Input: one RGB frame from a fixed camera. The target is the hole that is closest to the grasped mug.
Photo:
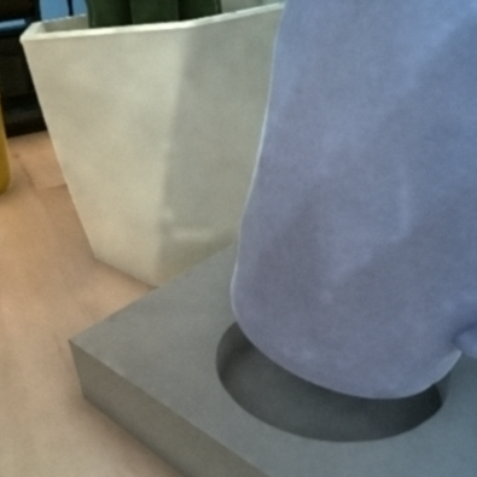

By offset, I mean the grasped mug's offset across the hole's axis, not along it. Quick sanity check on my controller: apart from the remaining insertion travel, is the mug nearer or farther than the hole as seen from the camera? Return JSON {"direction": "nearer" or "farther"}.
{"direction": "farther"}
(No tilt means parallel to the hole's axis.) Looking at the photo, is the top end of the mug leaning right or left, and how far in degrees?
Right, 16°
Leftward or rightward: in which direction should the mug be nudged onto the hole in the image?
Leftward
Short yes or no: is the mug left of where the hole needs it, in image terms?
No
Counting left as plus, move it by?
1.3 mm
